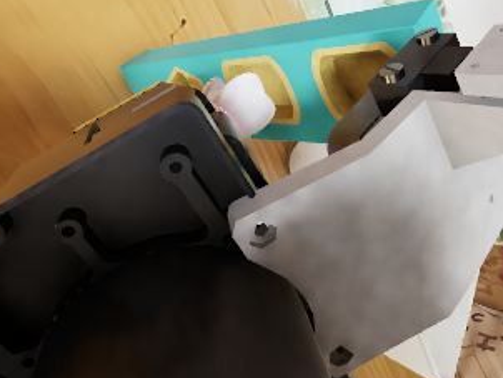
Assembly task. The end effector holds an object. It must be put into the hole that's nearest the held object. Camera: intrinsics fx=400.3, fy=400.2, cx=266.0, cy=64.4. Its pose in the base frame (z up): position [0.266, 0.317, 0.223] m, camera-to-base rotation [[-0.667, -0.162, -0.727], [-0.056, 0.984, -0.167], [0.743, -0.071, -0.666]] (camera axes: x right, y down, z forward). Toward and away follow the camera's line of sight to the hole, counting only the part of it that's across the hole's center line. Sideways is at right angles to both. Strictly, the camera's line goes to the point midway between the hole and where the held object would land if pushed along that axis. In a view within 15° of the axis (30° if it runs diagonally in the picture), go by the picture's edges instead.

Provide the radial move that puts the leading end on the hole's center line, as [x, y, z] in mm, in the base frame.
[-1.8, 2.2, 3.5]
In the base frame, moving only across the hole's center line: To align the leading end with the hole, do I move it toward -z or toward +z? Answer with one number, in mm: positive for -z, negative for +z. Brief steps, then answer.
Move toward the bottom of the picture ≈ 4.1 mm, along [-0.56, 0.68, 0.48]
Move away from the viewer ≈ -1.7 mm, along [-0.31, 0.37, -0.88]
z: 4.1 × 0.48 + -1.7 × -0.88 = 3.5 mm
=> -3.5
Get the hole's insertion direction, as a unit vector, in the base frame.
[-0.77, -0.64, 0.00]
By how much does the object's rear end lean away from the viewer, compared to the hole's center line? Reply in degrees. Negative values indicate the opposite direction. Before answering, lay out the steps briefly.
If it were straight, the object would be seen about 53° from end-on
It's seen about 58° from end-on
Its rear end leans 58 - 53 = 5° away from the viewer, so its leading end points toward the viewer
=> +5
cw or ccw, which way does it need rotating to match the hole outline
cw
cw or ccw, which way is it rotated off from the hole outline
ccw
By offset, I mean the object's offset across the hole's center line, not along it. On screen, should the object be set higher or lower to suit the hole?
lower
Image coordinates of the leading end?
(247, 92)
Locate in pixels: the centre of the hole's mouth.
(259, 92)
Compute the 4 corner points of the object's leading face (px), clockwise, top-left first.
(217, 76), (256, 70), (279, 110), (239, 111)
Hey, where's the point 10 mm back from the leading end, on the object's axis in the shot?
(234, 105)
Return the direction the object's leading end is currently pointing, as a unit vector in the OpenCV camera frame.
[0.58, -0.55, 0.60]
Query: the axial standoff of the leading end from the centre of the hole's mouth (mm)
4.8 mm
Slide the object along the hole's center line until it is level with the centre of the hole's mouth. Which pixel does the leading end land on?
(252, 87)
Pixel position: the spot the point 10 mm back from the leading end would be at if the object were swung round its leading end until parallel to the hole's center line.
(235, 104)
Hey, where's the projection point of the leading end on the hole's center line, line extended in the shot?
(254, 97)
